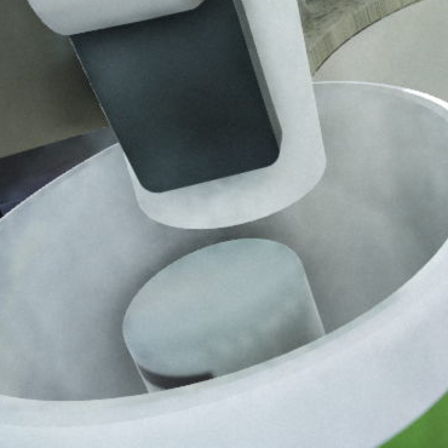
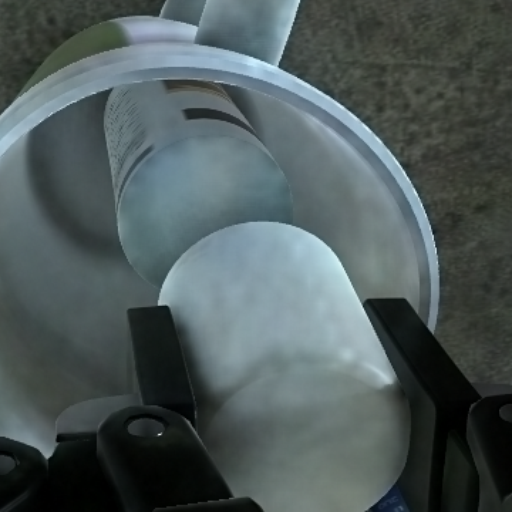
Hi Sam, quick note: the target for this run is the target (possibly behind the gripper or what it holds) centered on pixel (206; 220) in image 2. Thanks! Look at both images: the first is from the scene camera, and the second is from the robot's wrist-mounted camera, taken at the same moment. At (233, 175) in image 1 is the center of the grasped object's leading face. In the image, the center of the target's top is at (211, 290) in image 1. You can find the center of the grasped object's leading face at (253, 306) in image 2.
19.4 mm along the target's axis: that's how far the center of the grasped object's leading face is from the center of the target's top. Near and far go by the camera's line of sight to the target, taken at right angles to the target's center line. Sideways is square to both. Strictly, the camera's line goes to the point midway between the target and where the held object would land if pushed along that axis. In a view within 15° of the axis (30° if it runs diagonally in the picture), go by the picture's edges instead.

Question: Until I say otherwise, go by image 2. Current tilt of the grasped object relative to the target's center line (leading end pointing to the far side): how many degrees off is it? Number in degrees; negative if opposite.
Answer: -5.5

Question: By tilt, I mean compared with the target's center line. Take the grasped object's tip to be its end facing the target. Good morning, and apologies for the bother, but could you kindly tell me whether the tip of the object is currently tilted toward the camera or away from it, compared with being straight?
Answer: Toward

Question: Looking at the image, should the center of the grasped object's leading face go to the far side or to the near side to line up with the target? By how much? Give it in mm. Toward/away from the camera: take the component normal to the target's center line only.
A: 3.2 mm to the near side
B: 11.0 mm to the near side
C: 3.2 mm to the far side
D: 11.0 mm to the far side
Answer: B

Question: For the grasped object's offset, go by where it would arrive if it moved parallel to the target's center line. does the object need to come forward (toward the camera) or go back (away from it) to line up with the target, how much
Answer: forward, 11.0 mm

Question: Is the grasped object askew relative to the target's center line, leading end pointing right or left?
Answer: right

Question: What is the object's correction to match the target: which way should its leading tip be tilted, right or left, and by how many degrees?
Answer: Left, 2.4 degrees
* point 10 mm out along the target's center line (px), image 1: (193, 247)
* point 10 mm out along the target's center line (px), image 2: (212, 239)
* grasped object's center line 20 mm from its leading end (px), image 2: (273, 370)
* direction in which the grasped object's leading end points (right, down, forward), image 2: [-0.03, -0.39, 0.92]
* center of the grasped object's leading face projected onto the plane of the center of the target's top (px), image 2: (236, 264)
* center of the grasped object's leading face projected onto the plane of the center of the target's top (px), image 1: (263, 260)

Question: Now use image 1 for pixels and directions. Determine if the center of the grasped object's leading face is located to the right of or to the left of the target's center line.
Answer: right
